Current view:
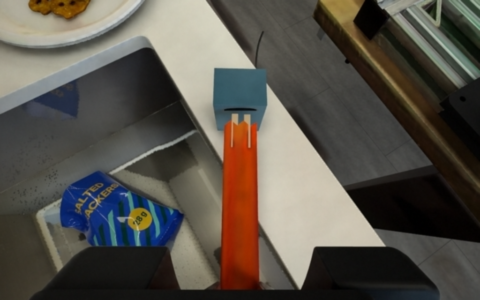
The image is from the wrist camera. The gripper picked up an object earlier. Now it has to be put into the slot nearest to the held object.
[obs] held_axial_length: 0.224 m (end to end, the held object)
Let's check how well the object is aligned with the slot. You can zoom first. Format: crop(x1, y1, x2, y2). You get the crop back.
crop(160, 70, 340, 250)
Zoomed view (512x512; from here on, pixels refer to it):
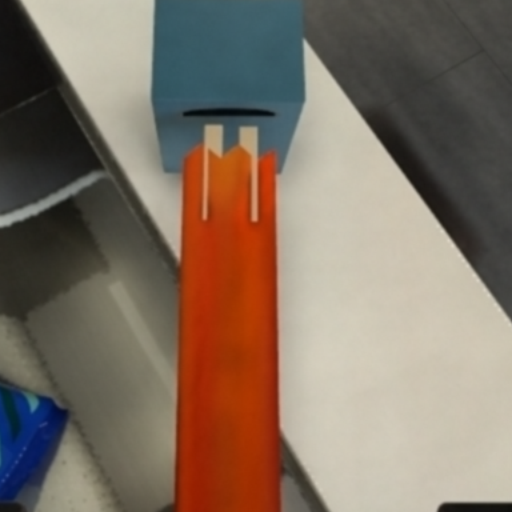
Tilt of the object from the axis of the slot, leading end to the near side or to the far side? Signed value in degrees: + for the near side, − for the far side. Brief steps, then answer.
If it were straight, the object would be seen about 65° from end-on
It's seen about 65° from end-on
Its tail end leans 65 - 65 = 0°
Answer: 0
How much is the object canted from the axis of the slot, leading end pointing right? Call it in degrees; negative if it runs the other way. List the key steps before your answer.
Leading end at [230, 127]
50 mm back along its center line: [229, 303]
If it were straight, that would be at [231, 303]
The difference has a component of 1.8 px left
At about 3.83 px/mm, that's 1.8 / 3.83 = 0.5 mm
Its tail end leans asin(0.5 / 50) = 1° that way, so its leading end points right
Answer: 1
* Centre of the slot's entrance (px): [228, 112]
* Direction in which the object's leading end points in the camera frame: [0.01, -0.96, 0.27]
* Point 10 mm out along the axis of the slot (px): [228, 144]
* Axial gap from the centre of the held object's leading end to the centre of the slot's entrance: 5.5 mm
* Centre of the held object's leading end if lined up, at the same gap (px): [228, 129]
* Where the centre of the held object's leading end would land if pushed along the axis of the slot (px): [230, 109]
